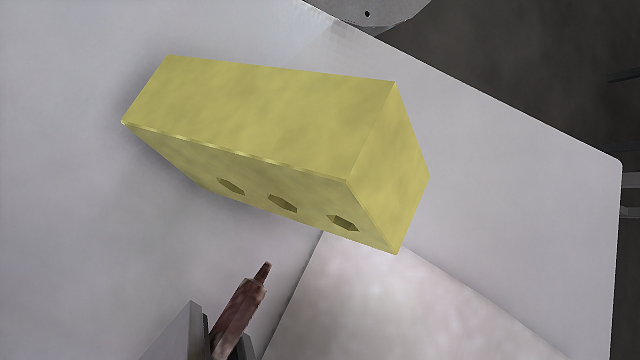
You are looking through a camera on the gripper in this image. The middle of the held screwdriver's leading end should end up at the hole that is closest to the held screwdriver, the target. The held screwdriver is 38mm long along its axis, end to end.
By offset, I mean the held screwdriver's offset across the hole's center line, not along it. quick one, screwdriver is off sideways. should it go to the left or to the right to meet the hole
to the left
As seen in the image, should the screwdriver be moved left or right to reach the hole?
Left
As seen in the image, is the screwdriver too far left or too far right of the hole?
Too far right
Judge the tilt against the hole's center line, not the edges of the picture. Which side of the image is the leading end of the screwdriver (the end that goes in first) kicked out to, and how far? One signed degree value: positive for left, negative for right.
-4°
